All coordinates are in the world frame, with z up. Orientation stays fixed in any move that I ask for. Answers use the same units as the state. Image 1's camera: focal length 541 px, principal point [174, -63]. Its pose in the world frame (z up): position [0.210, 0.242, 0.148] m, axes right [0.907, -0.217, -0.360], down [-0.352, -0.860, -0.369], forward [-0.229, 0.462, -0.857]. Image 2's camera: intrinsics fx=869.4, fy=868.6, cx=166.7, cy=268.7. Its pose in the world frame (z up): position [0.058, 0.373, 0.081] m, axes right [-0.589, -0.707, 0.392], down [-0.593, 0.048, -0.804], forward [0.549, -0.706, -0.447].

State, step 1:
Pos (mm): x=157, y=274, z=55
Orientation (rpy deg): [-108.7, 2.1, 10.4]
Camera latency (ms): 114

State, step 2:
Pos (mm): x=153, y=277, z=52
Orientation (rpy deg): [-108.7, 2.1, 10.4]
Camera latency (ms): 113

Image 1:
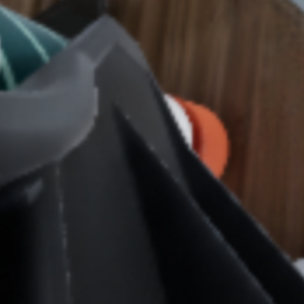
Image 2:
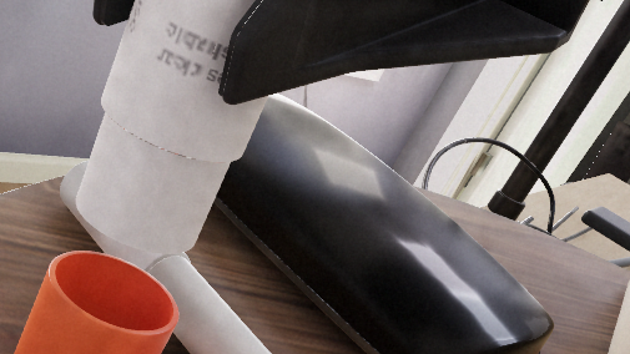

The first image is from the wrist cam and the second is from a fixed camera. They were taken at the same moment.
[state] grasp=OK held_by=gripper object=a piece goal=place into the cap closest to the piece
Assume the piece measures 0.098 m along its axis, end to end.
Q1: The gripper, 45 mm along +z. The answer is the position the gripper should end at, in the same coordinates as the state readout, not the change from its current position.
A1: x=153, y=277, z=97
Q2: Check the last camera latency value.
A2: 113 ms
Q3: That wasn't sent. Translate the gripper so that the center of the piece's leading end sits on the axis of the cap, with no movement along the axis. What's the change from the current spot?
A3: x=-3, y=0, z=0
